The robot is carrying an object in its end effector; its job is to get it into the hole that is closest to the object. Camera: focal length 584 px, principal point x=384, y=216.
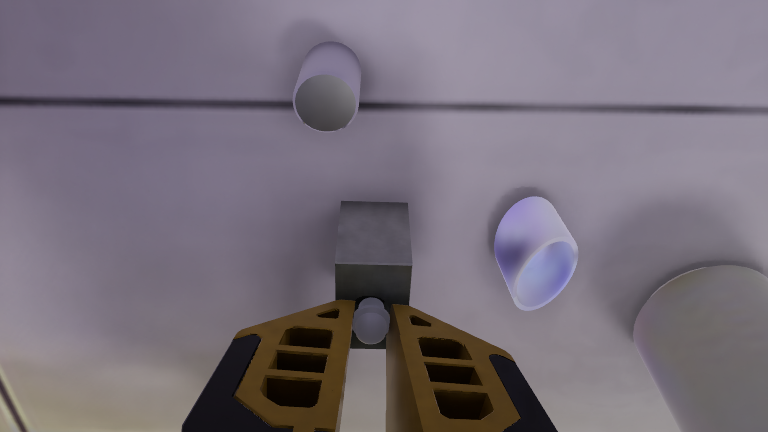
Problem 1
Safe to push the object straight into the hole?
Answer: No. Swing the object's tail end 7° away from the camera, pivoting on its leading end. Shift the object 1 mm left and 2 mm away from the camera. Then slide it straight in.
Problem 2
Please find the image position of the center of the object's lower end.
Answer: x=371, y=308
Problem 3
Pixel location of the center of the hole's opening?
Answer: x=368, y=311
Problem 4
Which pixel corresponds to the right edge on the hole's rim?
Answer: x=389, y=311
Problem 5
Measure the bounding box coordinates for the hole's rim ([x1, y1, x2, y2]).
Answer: [348, 295, 389, 325]
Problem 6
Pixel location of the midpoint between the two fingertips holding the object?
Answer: x=371, y=317
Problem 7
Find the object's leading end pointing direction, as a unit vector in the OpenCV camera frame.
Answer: [-0.01, -0.45, 0.89]
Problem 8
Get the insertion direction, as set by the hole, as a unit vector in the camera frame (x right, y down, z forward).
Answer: [-0.01, -0.55, 0.83]
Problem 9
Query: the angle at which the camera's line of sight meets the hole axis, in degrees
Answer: 43
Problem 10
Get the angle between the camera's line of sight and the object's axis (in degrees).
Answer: 36
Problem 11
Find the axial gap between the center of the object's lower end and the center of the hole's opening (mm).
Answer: 1
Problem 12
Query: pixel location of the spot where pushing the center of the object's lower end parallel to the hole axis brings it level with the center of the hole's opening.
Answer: x=371, y=306
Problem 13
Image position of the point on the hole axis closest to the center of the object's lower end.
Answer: x=368, y=312
